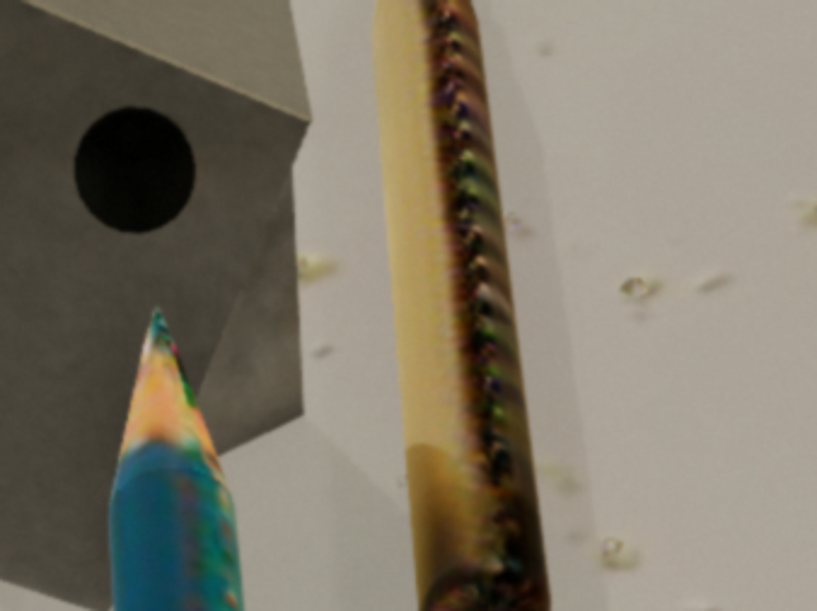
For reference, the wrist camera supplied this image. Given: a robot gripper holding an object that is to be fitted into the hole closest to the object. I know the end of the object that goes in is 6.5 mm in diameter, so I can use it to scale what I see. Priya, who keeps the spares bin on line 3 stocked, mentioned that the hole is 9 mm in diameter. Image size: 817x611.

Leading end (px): (156, 306)
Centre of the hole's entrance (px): (134, 171)
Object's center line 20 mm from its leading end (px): (174, 551)
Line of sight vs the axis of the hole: 20°
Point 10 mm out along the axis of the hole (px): (136, 223)
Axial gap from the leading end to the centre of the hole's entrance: 31.2 mm
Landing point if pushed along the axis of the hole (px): (149, 129)
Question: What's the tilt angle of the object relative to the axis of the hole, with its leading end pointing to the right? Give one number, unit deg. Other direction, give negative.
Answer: -2
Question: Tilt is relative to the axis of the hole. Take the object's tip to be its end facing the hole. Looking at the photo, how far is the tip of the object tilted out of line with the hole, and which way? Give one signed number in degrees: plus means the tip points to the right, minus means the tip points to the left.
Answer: -2°
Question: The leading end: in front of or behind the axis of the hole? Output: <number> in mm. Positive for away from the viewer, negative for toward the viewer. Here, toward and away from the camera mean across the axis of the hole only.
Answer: -2.9
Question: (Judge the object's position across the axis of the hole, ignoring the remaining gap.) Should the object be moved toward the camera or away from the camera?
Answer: away from the camera
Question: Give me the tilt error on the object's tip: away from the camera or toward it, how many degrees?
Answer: Toward the camera, 19°
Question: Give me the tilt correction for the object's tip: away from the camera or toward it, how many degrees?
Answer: Away from the camera, 19°
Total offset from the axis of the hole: 3.2 mm
